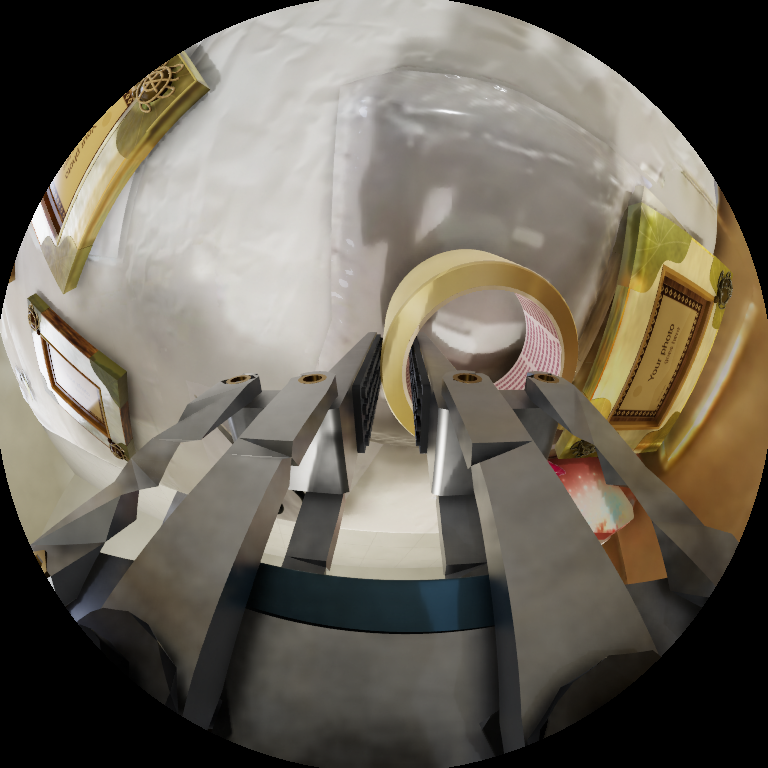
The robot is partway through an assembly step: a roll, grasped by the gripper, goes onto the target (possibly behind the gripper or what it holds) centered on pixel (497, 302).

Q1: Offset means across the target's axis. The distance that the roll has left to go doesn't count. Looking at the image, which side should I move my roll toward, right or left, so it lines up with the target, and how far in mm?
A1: Right, 19 mm
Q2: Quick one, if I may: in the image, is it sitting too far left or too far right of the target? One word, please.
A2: left
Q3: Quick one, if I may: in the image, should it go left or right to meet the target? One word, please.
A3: right
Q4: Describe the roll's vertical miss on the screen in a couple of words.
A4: Too far down
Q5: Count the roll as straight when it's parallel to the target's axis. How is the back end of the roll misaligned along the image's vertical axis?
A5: Tilted up
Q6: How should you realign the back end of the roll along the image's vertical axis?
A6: Tilt it down
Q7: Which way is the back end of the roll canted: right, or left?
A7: It's canted left.
